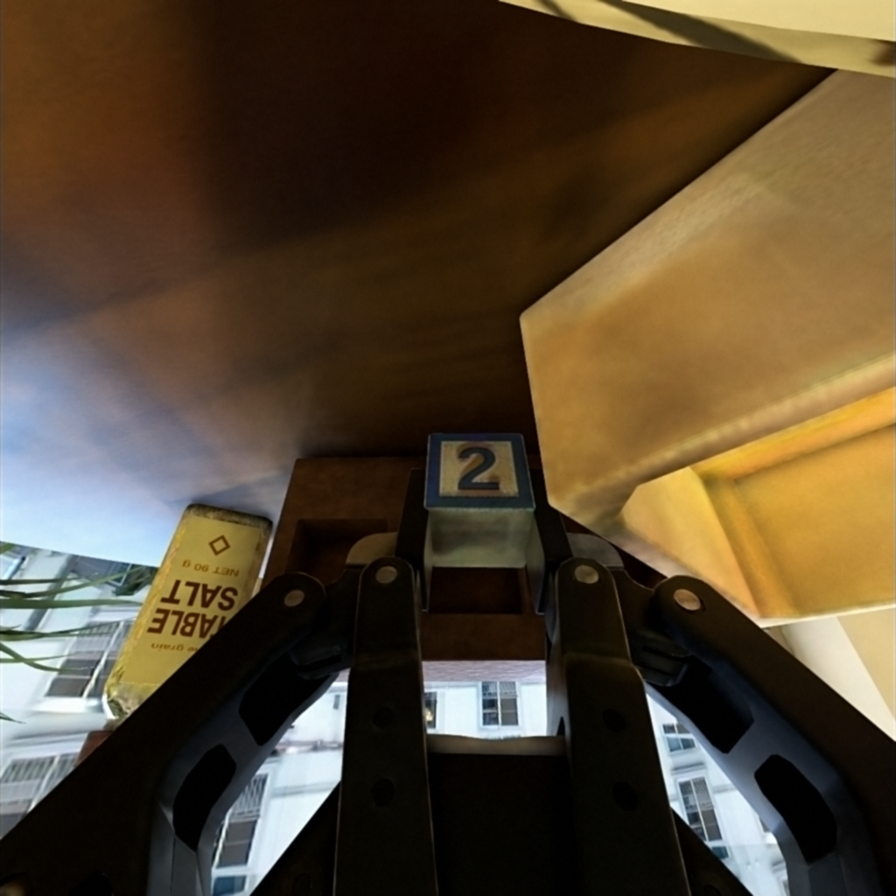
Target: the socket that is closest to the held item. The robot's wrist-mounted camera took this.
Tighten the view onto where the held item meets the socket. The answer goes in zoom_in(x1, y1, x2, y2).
zoom_in(310, 390, 570, 650)
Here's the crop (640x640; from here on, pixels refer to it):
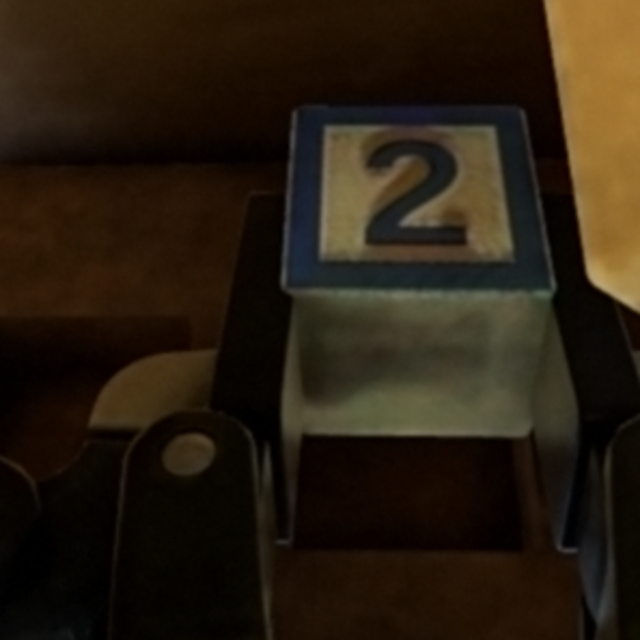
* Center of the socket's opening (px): (407, 422)
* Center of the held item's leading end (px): (409, 339)
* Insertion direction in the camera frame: [0.03, 0.61, 0.79]
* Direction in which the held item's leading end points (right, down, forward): [0.02, 0.73, 0.69]
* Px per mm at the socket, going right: 7.1
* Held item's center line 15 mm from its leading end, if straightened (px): (412, 285)
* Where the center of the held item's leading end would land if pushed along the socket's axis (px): (407, 368)

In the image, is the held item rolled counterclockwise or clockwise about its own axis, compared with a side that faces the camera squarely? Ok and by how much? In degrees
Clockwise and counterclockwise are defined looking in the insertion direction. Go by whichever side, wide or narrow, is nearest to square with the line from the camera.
4° counterclockwise

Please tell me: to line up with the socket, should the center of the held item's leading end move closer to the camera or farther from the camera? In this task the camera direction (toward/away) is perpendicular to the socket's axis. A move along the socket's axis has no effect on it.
Closer

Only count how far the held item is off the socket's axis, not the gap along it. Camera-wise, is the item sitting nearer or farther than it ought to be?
farther

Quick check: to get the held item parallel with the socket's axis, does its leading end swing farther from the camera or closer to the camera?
Farther

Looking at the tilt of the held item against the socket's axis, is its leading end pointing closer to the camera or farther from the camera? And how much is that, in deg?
9° closer

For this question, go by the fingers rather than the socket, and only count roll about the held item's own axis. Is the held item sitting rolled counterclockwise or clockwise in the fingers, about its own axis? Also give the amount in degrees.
0°
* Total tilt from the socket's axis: 9°
